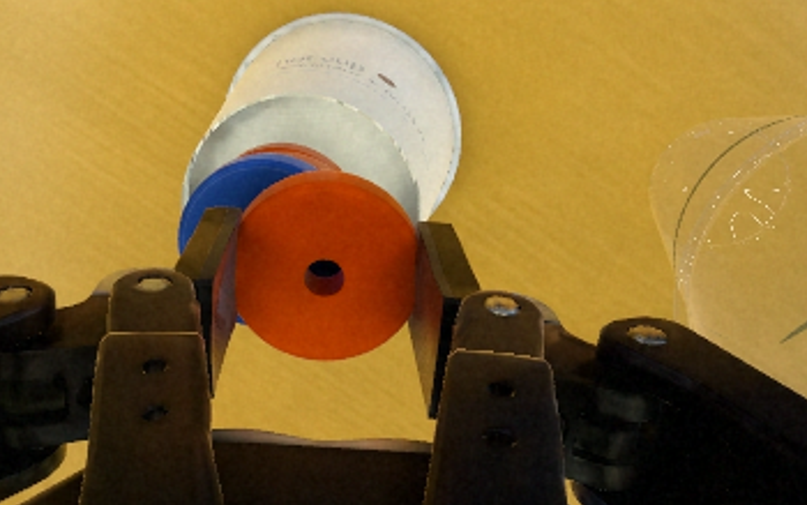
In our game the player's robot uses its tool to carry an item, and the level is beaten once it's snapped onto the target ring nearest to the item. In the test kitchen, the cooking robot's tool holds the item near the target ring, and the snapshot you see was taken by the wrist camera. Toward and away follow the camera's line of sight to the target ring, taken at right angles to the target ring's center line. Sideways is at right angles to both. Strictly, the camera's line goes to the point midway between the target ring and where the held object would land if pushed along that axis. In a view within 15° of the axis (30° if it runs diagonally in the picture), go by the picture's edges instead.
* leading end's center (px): (325, 257)
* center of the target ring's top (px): (263, 249)
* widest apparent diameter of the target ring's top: 178 px
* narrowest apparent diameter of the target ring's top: 163 px
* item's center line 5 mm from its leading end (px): (324, 267)
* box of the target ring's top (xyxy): [176, 162, 350, 330]
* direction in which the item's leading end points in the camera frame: [0.03, -0.36, 0.93]
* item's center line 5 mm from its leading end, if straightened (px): (322, 265)
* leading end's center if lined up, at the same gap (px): (258, 257)
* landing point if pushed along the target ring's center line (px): (327, 249)
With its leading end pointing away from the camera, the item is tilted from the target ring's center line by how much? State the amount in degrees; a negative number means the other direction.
-2.1
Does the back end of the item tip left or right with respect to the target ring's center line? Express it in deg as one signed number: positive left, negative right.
-7.0
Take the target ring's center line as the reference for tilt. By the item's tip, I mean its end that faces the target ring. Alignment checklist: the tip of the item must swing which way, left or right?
right
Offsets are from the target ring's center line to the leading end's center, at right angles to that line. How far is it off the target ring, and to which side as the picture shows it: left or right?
12.2 mm to the right
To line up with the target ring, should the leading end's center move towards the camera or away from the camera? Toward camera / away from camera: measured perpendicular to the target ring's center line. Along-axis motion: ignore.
away
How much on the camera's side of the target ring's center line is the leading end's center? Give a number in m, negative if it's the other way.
0.0060
